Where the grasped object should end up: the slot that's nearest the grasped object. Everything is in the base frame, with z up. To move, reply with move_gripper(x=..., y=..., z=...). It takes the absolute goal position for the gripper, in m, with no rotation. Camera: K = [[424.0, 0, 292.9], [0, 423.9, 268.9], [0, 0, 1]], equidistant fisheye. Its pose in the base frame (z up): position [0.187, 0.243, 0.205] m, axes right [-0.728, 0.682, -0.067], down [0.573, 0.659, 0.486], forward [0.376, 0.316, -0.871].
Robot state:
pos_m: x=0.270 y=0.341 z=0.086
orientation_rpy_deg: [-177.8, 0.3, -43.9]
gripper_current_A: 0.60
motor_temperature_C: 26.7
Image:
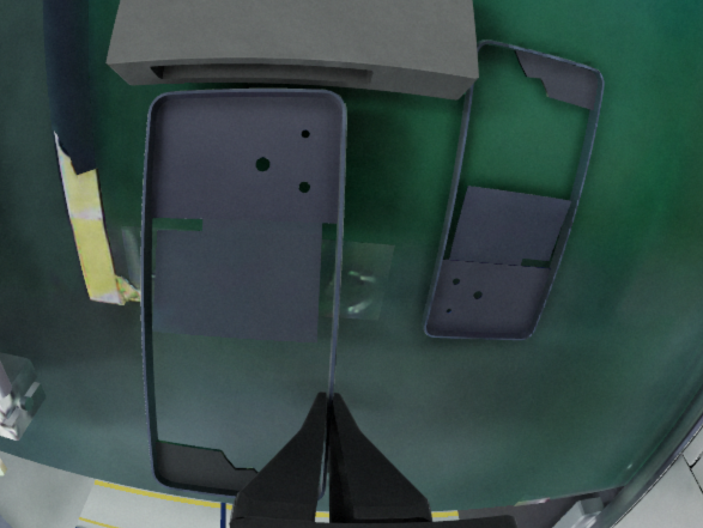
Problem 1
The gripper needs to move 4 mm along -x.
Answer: move_gripper(x=0.266, y=0.341, z=0.086)
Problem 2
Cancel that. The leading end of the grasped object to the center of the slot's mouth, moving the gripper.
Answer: move_gripper(x=0.260, y=0.339, z=0.092)
